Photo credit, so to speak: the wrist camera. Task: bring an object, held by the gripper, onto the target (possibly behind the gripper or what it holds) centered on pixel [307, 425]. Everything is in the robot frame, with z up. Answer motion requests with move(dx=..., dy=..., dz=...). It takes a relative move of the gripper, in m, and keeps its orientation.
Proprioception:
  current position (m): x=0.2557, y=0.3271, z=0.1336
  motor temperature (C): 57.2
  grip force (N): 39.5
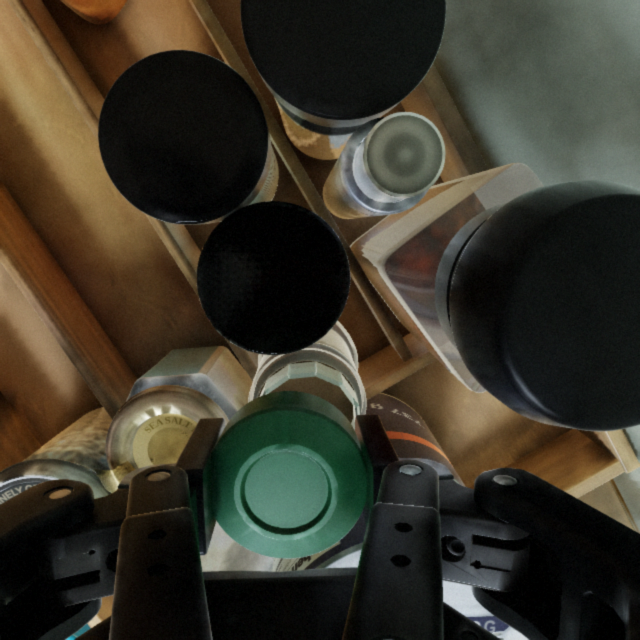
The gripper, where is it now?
x=0.2557, y=0.3271, z=0.1336
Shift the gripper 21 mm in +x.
move(dx=0.0210, dy=0.0000, dz=0.0000)
